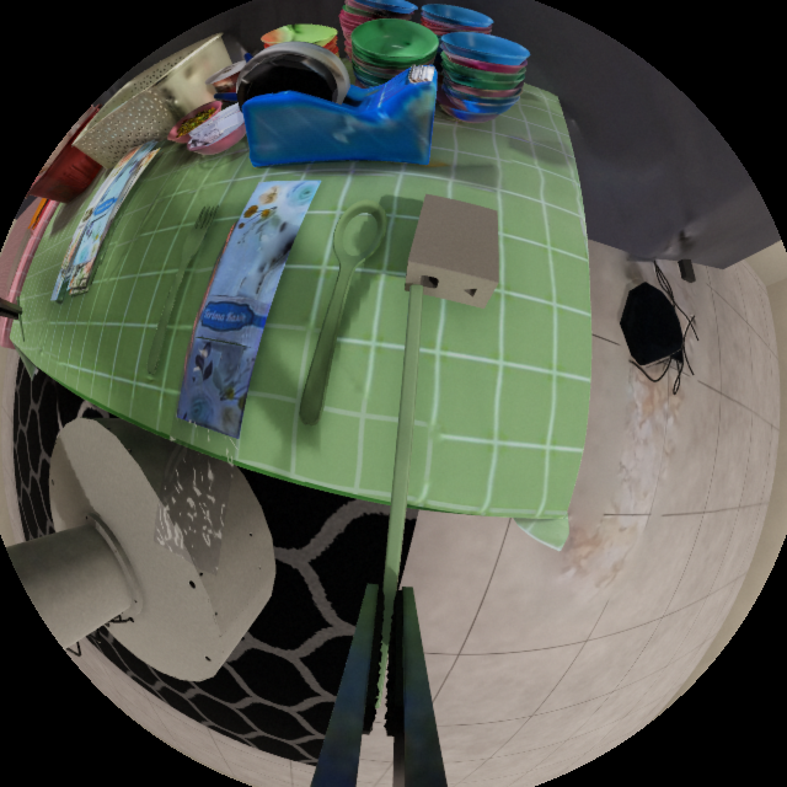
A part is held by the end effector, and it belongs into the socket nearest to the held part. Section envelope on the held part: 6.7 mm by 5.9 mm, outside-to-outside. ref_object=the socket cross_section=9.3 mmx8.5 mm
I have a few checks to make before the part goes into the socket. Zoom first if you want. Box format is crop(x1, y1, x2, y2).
crop(350, 250, 480, 380)
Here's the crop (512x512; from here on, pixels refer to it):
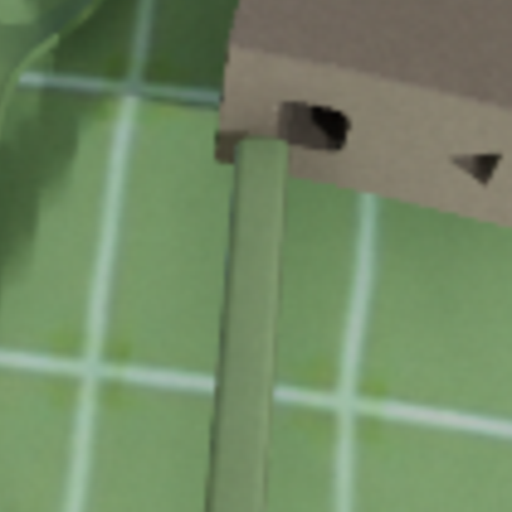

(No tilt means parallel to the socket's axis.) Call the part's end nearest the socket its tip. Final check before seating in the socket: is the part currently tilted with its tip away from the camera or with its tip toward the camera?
It is tilted with its tip 4° away from the camera.

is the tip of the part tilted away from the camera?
yes

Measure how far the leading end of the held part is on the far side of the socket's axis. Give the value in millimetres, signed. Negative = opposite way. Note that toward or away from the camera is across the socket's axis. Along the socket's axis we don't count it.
4

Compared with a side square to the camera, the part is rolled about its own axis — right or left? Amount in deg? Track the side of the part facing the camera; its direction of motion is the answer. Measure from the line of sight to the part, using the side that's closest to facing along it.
Can't tell exactly from this view: somewhere between 20 deg left and 14 deg right. I'd look again from closer, or from another side.

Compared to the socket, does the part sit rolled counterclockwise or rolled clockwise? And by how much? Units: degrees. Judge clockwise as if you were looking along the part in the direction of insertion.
Unclear from this view: probably between 2 deg counterclockwise and 35 deg counterclockwise. A closer look or another angle would help.
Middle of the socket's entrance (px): (310,127)
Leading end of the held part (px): (263,149)
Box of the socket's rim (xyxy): [271, 101, 350, 151]
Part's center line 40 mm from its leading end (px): (242,423)
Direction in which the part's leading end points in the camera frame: [0.10, -0.93, 0.36]
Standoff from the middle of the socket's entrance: 2 mm
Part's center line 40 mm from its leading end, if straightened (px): (201,429)
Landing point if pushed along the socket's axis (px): (265,139)
